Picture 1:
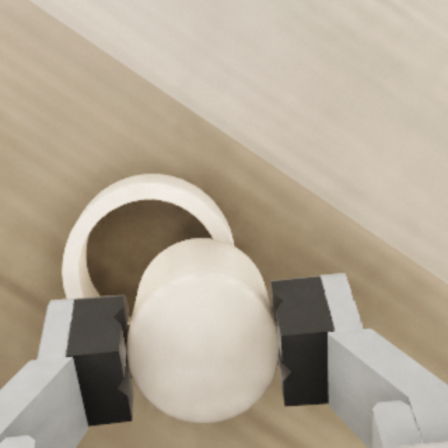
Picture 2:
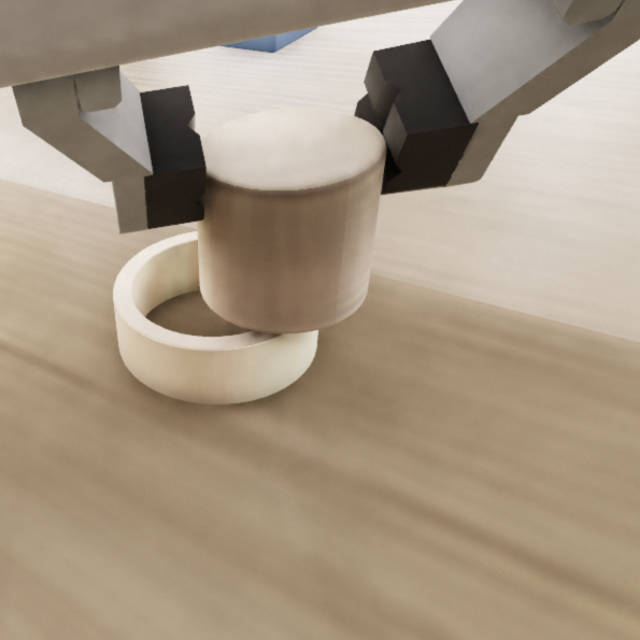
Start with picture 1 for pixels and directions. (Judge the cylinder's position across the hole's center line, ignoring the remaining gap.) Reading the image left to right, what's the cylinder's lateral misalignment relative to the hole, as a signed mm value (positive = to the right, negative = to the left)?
+12.4 mm
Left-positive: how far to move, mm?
12.4 mm
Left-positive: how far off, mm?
-12.4 mm
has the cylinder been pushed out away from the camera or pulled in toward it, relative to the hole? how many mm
pushed out away from the camera, 5.1 mm
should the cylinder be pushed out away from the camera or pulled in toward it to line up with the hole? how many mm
pulled in toward the camera, 5.1 mm
